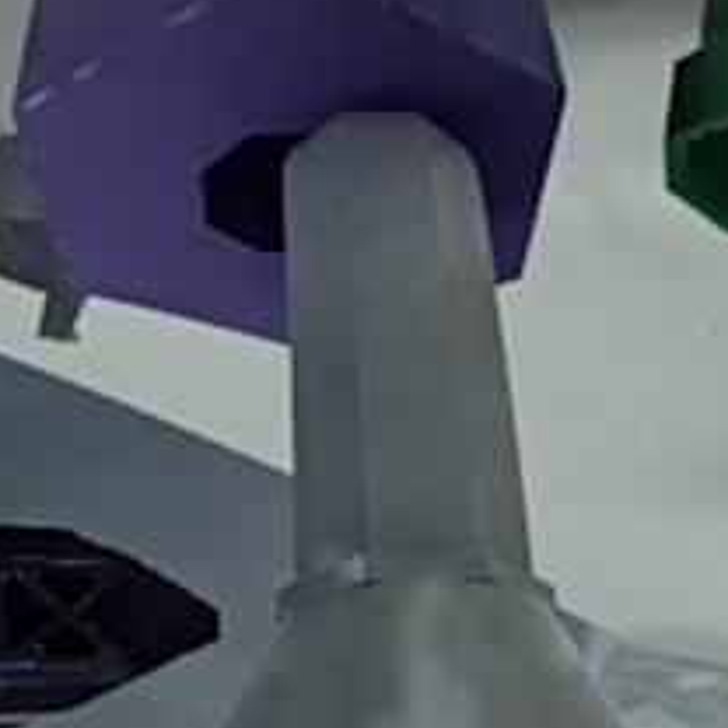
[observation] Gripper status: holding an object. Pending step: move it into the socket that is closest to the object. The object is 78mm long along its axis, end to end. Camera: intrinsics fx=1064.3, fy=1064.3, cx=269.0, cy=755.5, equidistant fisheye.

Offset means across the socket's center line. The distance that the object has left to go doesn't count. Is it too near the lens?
Yes
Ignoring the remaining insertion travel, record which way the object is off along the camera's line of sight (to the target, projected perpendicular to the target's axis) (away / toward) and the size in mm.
Toward, 5.4 mm
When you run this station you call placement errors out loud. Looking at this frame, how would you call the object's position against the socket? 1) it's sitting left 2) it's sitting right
2
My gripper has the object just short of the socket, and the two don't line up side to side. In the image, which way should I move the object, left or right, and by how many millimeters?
Left, 10.4 mm
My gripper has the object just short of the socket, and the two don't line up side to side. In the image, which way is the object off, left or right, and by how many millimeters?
Right, 10.4 mm
